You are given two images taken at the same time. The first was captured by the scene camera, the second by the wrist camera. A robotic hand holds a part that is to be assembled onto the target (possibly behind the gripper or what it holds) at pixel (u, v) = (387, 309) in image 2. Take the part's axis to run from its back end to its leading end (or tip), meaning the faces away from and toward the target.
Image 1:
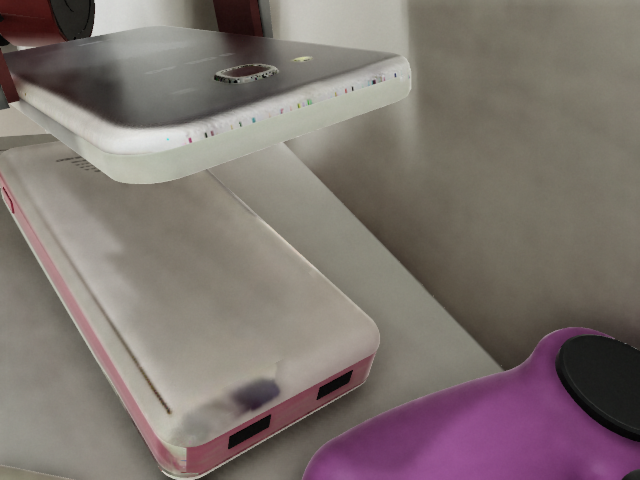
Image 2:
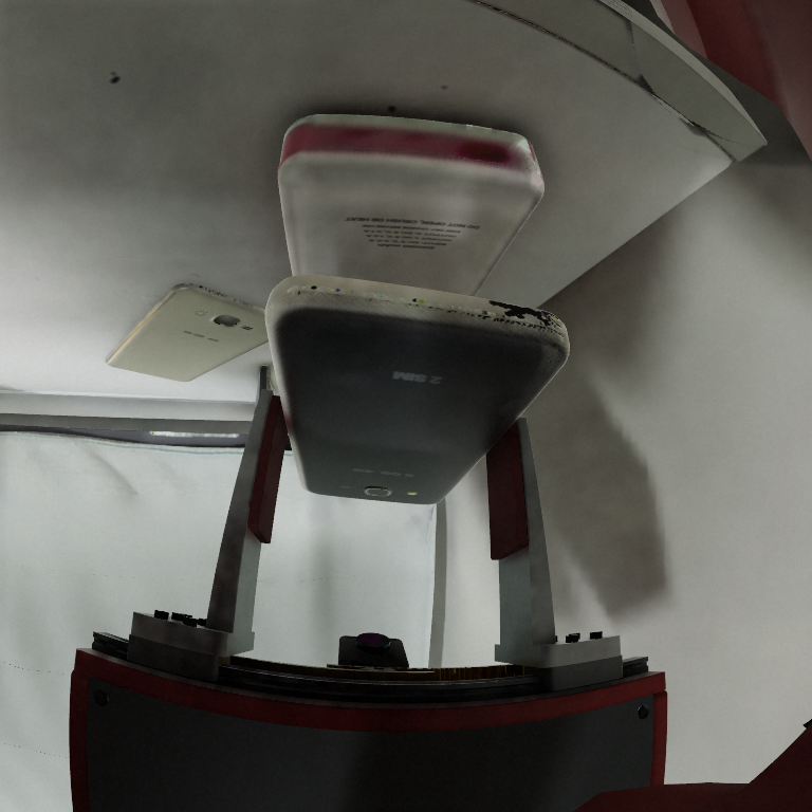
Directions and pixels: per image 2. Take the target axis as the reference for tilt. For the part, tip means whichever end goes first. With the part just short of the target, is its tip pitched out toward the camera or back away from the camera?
Back away from the camera
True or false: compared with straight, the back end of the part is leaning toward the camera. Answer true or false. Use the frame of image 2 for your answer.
true
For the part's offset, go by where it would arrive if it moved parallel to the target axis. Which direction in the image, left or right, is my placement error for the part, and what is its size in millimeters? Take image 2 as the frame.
Left, 1 mm
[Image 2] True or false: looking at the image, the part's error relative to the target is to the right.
False
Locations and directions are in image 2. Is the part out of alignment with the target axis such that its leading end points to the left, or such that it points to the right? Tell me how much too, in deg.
Right, 6 degrees
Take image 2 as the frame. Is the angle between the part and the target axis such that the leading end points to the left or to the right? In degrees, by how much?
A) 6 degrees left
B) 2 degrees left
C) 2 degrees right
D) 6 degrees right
D
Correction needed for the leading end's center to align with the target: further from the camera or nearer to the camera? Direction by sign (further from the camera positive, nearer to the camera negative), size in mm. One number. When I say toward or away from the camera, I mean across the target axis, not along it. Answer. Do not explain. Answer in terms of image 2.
3
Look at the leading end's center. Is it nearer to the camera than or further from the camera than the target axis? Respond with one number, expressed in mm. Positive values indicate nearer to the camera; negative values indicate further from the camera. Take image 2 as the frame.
3
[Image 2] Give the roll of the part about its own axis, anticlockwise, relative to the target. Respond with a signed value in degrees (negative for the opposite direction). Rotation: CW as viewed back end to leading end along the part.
0
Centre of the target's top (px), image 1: x=167, y=226
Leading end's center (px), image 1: x=157, y=87
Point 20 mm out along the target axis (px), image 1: x=167, y=176
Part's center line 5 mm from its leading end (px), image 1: x=152, y=70
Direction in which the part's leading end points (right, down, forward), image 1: [0.10, 0.86, 0.50]
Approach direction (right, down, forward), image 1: [-0.17, 0.79, 0.58]
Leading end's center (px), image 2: x=389, y=428
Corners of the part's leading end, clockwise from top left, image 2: x=266, y=266, x=580, y=315, x=439, y=491, x=303, y=477
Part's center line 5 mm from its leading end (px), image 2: x=388, y=440
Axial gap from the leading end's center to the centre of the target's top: 49 mm
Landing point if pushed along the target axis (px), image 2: x=384, y=305
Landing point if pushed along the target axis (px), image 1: x=159, y=222
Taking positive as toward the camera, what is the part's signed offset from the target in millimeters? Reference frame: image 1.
-2 mm
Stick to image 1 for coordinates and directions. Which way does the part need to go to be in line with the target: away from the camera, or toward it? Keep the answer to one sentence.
It needs to go toward the camera.
